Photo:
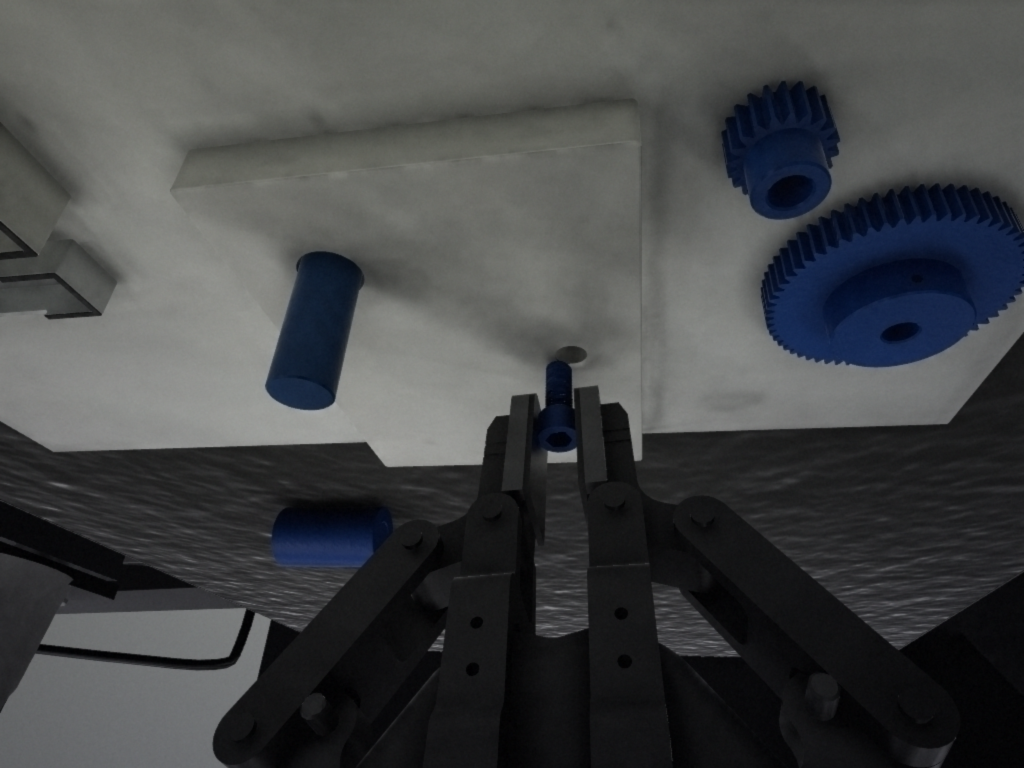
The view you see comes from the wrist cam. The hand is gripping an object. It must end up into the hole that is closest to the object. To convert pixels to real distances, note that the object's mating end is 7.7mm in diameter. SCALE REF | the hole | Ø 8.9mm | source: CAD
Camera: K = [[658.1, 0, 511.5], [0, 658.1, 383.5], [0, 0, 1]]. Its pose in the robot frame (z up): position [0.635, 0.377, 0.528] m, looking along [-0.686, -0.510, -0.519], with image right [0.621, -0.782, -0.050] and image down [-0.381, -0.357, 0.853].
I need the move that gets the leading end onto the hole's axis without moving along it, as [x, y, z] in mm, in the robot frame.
[5.4, -0.1, 0.0]

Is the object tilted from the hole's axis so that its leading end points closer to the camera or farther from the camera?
farther

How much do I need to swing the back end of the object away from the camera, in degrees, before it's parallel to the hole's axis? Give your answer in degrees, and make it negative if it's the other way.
+11

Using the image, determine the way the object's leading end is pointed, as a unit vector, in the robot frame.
[-0.15, -0.11, -0.98]

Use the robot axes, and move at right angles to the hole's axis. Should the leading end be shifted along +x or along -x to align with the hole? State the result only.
+x

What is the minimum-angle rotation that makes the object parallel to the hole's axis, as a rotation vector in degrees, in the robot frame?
[6, -9, 0]

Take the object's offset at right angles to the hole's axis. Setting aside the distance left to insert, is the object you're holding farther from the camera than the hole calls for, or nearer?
Farther

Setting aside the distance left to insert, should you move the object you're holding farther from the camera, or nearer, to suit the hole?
Nearer

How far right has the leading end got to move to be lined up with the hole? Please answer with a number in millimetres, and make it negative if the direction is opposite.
+4
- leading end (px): (558, 369)
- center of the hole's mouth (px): (571, 355)
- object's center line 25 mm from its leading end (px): (559, 435)
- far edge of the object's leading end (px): (558, 378)
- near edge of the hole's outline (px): (571, 346)
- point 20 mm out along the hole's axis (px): (571, 414)
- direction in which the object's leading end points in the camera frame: [0.04, -0.74, 0.67]
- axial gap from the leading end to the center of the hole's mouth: 2 mm
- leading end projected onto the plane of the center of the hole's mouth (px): (558, 362)
